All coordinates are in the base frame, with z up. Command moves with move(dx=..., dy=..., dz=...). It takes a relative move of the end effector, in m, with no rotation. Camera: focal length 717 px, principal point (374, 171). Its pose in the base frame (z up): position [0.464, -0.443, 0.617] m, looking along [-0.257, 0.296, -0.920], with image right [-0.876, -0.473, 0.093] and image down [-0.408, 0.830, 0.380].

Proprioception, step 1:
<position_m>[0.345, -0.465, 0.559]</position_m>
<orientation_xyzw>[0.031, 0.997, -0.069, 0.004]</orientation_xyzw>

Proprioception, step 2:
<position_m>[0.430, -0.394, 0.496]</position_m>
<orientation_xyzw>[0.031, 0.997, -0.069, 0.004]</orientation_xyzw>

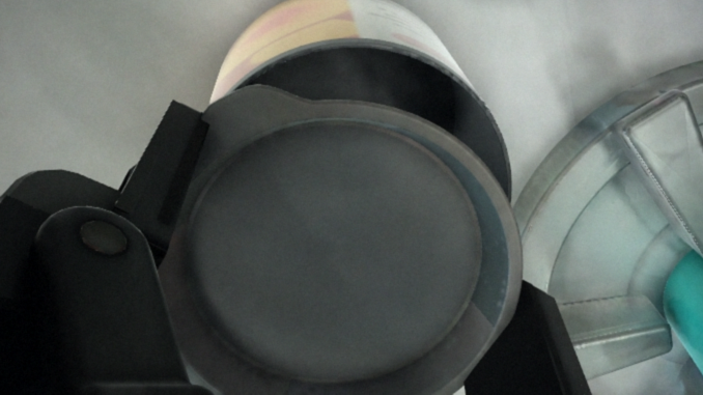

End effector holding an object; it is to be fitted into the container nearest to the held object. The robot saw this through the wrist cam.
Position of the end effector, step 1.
[0.345, -0.465, 0.559]
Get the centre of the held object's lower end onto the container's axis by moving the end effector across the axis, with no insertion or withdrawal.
move(dx=0.000, dy=-0.008, dz=0.000)
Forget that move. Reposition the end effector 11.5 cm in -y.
move(dx=0.000, dy=-0.115, dz=0.000)
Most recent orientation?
[0.031, 0.997, -0.069, 0.004]
